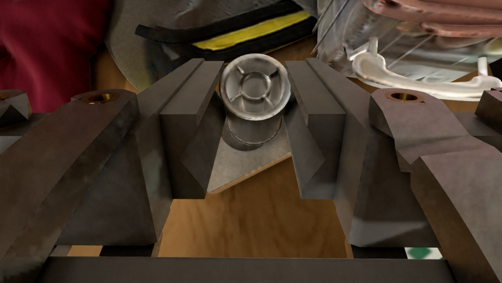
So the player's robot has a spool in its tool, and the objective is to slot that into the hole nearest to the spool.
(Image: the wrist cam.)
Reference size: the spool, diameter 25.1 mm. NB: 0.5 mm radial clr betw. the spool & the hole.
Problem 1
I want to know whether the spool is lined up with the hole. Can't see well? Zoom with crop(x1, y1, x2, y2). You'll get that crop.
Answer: crop(200, 50, 330, 180)
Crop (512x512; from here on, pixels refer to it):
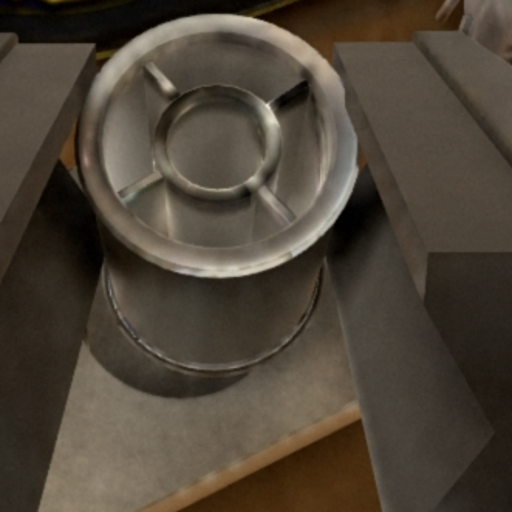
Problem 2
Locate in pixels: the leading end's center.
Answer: (213,270)
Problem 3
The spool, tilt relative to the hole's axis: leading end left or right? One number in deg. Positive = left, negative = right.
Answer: 0
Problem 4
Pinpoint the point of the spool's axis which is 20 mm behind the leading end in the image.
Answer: (215,200)
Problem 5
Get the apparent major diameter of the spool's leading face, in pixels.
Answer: 222
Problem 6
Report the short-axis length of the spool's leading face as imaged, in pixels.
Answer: 209
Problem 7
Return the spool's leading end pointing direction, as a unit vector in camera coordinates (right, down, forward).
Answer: [0.00, 0.26, 0.97]
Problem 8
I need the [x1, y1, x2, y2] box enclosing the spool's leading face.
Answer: [102, 168, 323, 377]
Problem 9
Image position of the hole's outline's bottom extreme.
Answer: (179,398)
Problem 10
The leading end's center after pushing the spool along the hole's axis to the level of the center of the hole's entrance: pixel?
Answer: (211,290)
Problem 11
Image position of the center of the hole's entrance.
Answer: (179,291)
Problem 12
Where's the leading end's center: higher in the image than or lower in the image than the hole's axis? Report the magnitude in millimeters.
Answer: 0.2 mm higher
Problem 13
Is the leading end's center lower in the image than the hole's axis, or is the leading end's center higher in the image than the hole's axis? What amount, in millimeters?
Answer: 0.2 mm higher
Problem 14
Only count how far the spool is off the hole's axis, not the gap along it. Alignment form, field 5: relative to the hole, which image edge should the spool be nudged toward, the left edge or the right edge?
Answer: Left edge
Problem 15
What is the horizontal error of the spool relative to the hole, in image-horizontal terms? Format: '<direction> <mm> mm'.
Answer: right 3.9 mm
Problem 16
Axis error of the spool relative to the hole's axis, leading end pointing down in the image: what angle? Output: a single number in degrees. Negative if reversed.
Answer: +4
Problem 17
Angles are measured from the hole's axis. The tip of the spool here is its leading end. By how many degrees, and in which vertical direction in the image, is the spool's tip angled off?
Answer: 4° down
